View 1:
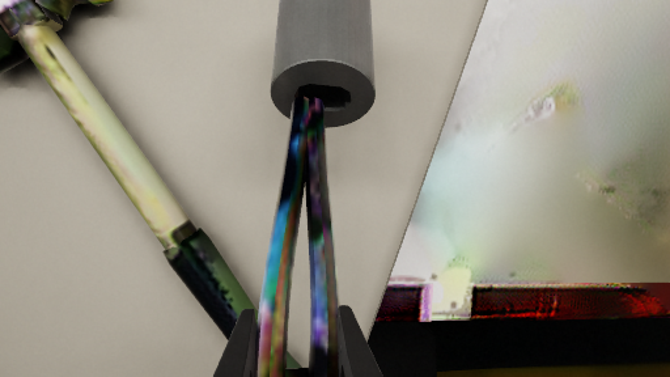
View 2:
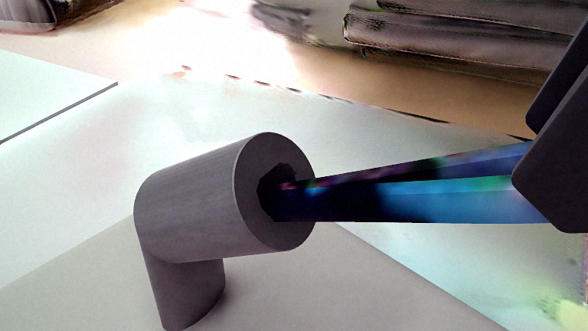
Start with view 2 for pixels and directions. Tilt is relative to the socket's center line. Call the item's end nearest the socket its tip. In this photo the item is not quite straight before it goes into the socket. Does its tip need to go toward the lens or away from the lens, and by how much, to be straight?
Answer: Away from the lens, 3°
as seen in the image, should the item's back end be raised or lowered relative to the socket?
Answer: it should be raised.
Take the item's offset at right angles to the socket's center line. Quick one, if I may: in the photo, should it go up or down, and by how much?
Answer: Up, 3.9 mm
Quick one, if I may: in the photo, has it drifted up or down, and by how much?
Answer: Down, 3.9 mm
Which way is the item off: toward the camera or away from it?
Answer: Toward the camera, 4.1 mm.
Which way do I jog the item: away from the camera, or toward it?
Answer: away
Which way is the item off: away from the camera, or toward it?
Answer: toward
